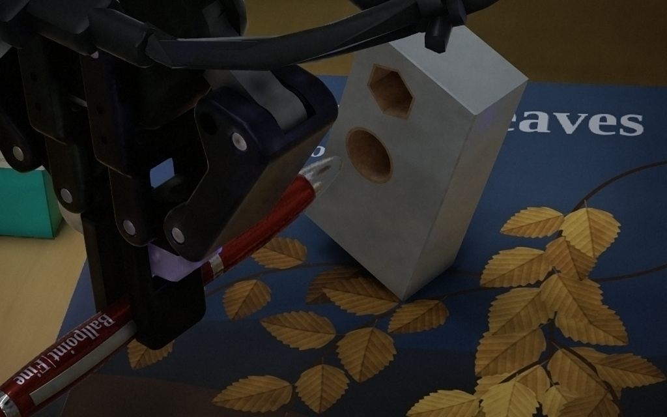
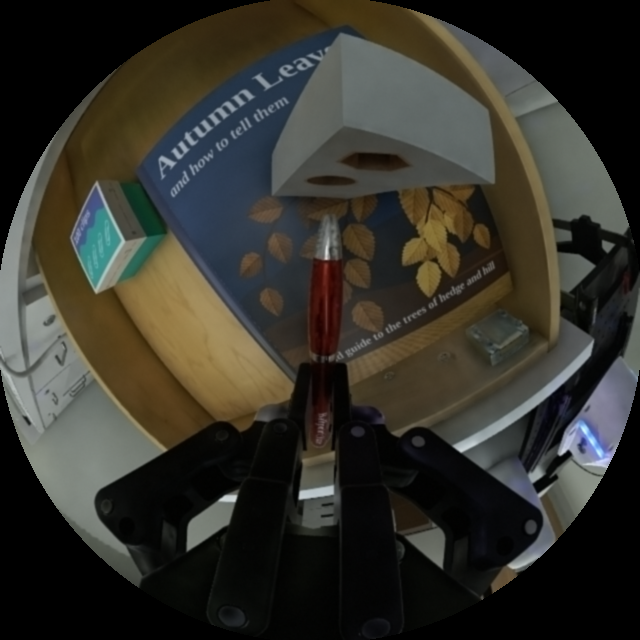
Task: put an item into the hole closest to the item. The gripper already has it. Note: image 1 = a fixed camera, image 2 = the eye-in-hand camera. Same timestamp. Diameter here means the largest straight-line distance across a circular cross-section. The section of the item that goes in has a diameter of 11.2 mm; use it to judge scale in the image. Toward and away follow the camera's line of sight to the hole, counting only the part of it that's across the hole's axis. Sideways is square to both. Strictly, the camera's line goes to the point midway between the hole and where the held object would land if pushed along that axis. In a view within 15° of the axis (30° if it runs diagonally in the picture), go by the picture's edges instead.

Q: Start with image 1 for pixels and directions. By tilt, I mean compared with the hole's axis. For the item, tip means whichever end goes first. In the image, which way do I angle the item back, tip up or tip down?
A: Tip down
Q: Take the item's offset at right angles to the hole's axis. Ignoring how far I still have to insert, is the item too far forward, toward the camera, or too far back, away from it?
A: It's too far forward.
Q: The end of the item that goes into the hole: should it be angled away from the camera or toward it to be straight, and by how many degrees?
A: Away from the camera, 4°
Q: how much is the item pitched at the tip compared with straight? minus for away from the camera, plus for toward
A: +4°
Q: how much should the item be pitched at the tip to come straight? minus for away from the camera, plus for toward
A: -4°
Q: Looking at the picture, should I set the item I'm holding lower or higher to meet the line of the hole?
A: lower
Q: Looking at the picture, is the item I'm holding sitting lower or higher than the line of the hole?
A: higher
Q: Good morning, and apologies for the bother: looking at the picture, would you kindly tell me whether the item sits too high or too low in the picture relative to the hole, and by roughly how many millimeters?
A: Too high, by 4 mm
